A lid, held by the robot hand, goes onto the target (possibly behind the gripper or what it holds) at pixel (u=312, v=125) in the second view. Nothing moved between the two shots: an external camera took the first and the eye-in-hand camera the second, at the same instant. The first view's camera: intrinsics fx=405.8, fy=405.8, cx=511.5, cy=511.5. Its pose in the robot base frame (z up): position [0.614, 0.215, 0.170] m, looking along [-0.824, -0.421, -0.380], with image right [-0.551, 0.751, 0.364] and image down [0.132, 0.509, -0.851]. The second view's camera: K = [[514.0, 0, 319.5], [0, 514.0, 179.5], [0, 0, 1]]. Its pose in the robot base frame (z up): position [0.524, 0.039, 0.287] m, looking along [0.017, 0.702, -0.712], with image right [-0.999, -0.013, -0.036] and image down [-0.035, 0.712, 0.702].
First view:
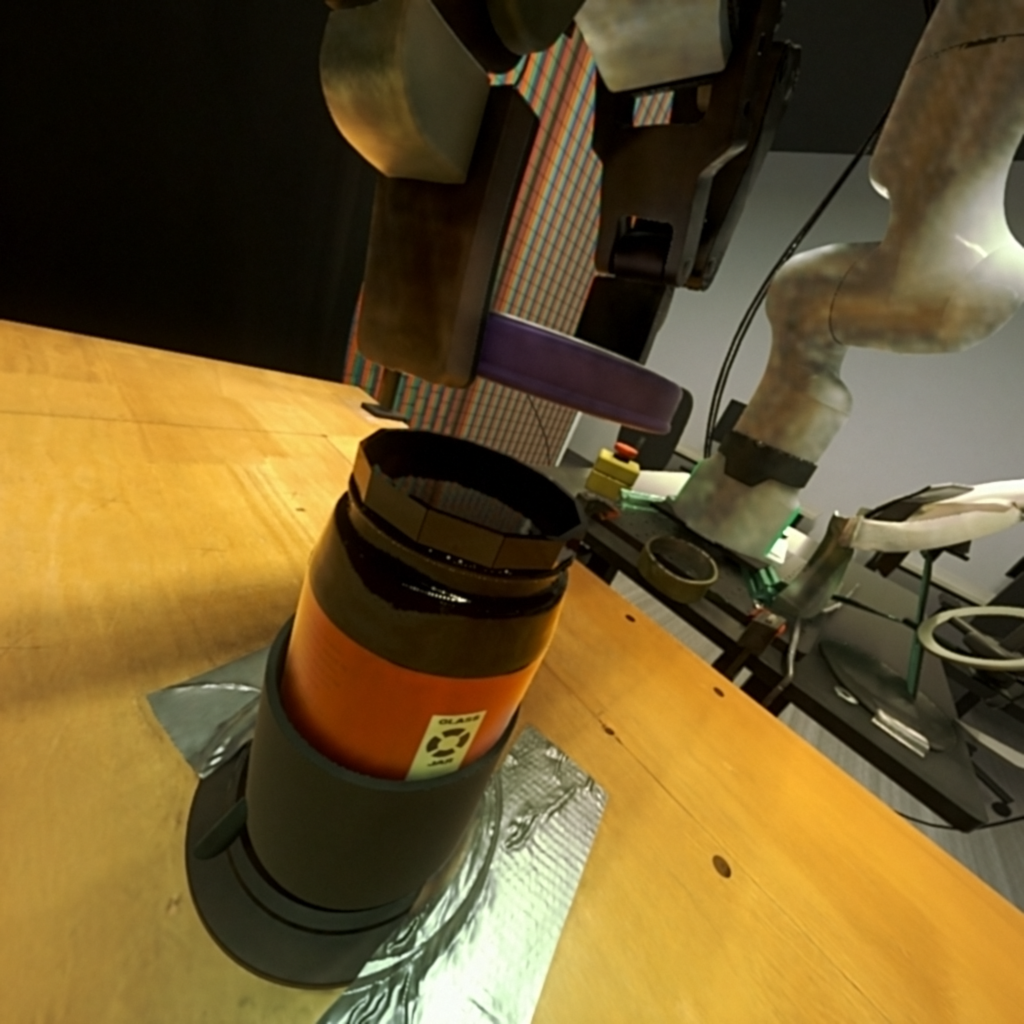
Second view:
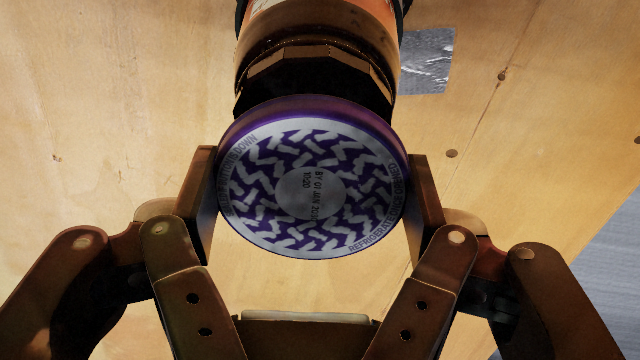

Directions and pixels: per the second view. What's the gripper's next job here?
Swing the lid's tail end 4.3 deg farther from the camera, pivoting on its leading end. Shift the lid 1 mm left and 2 mm closer to the camera. Then push it straight on.
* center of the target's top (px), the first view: [481, 475]
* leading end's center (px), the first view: [527, 383]
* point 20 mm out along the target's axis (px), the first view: [509, 401]
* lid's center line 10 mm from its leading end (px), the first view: [541, 339]
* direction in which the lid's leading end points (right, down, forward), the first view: [-0.31, 0.89, 0.34]
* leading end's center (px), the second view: [311, 177]
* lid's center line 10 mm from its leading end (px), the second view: [310, 196]
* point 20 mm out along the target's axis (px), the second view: [309, 161]
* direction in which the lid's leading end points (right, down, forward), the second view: [0.03, -0.65, 0.76]
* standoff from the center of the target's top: 25 mm
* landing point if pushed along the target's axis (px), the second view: [314, 130]
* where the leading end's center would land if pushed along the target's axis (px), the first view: [490, 479]

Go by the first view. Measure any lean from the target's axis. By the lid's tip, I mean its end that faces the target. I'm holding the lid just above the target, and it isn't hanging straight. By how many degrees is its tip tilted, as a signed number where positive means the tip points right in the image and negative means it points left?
3.5°
